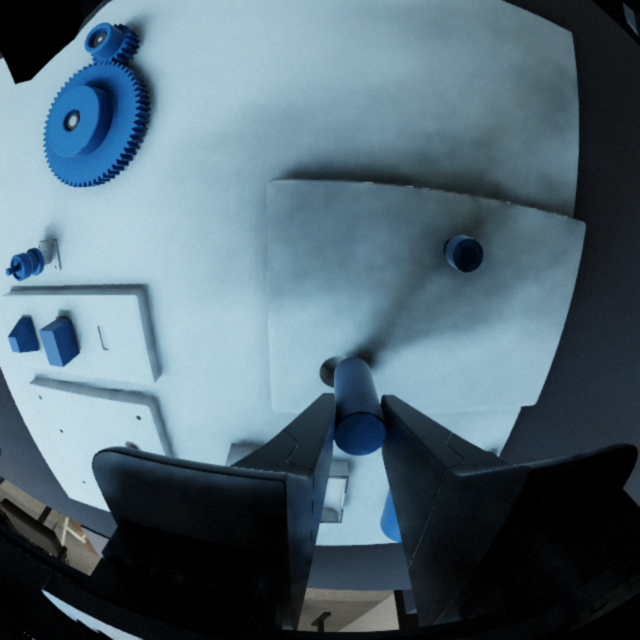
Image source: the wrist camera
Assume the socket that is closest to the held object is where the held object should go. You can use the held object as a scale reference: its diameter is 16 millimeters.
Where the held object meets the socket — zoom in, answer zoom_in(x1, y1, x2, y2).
zoom_in(260, 300, 460, 500)
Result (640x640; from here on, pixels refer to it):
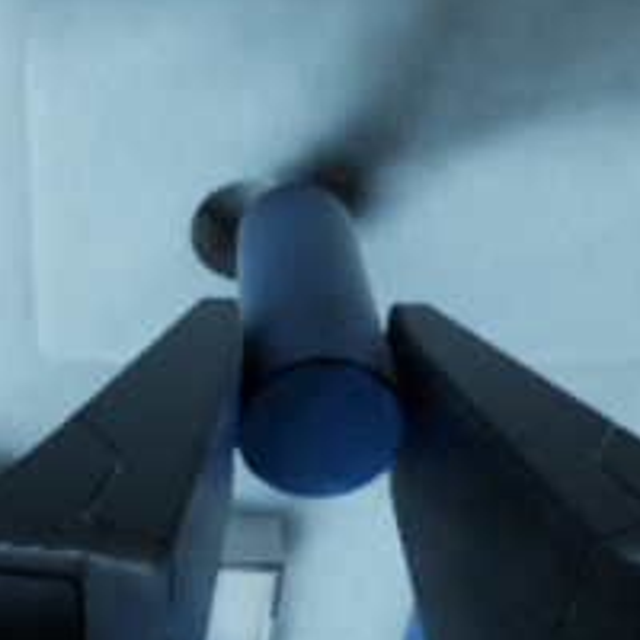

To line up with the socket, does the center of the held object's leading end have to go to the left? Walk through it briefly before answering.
Leading end at (295, 236), socket at (251, 232)
Gap along the axis ≈ 3.5 mm
Pushed straight in, it lands at (293, 223)
Its miss has a component of 43.3 px to the right
Scale that way ≈ 7.15 px/mm
Offset = 43.3 / 7.15 = 6.1 mm
Answer: yes

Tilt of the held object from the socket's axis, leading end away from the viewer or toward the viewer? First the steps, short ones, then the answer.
If it were straight, the held object would be seen about 33° from end-on
It's seen about 22° from end-on
Its rear end leans 33 - 22 = 11° toward the viewer, so its leading end points away from the viewer
Answer: away
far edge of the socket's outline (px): (258, 281)
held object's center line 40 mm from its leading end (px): (315, 385)
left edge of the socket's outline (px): (191, 240)
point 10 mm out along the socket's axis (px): (255, 273)
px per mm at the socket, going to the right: 7.1
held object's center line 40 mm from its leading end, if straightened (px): (328, 439)
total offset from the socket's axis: 6.1 mm
